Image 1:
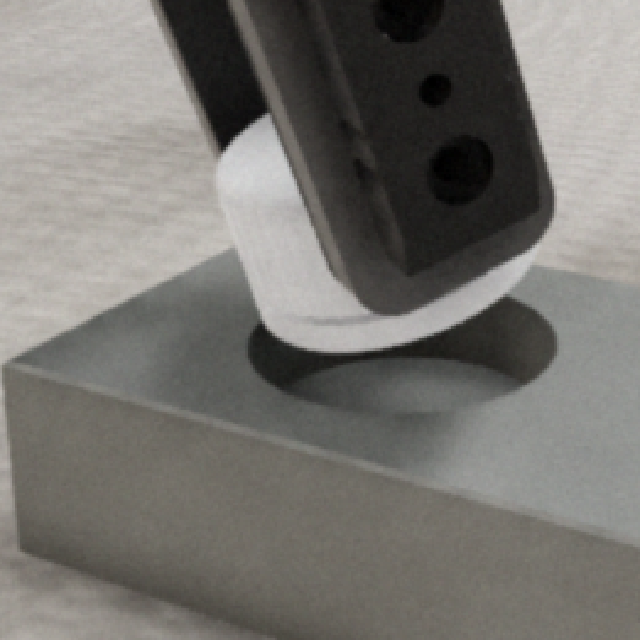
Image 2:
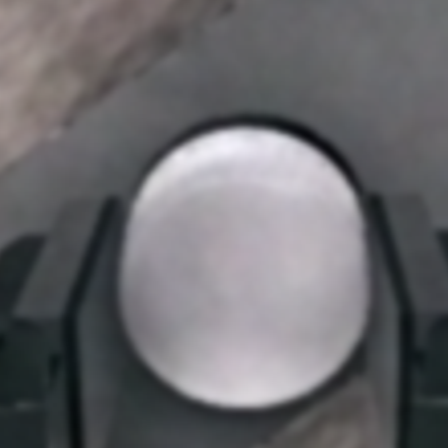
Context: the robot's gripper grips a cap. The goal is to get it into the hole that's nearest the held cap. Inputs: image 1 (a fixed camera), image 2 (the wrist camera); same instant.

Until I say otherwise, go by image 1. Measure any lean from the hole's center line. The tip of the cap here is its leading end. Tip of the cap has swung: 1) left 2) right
2
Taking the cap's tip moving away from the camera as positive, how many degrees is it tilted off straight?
7°
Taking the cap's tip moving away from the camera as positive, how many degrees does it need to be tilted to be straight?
-7°
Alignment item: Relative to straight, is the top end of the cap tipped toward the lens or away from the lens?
The top end is tipped 7° toward the lens.
